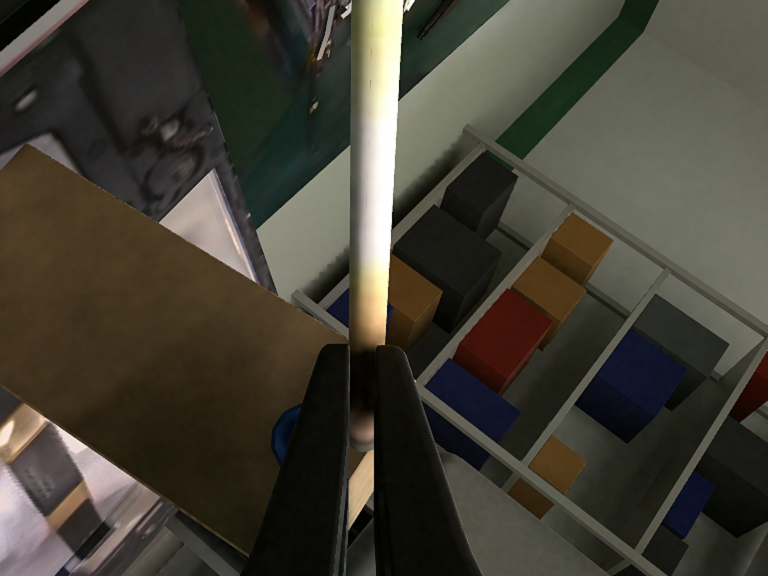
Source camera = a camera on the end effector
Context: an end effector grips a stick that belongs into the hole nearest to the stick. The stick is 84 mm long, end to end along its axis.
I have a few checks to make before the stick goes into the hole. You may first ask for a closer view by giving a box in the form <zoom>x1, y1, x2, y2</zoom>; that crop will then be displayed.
<zoom>230, 300, 500, 570</zoom>
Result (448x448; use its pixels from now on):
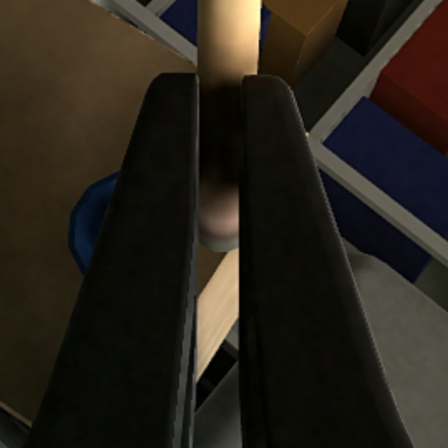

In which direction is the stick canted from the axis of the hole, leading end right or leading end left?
Left

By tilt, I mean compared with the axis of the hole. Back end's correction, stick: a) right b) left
b

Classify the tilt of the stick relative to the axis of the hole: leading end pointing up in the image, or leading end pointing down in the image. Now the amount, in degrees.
Down, 24°

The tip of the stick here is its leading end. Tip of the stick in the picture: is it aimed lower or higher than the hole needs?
lower

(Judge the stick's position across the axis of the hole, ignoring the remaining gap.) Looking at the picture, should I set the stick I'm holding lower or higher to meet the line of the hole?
higher

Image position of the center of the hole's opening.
x=129, y=231

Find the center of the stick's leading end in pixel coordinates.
x=222, y=229

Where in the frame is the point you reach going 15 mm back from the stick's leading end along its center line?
x=225, y=116

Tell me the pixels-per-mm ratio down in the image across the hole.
11.0

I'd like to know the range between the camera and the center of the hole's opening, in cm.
13.1 cm

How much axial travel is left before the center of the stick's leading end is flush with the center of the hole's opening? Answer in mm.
Unclear from nearly end-on: roughly 0 to 10 mm. A look from the side would help.

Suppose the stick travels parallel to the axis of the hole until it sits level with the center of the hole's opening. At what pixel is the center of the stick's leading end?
x=222, y=239

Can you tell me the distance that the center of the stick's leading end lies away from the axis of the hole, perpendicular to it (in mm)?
8 mm
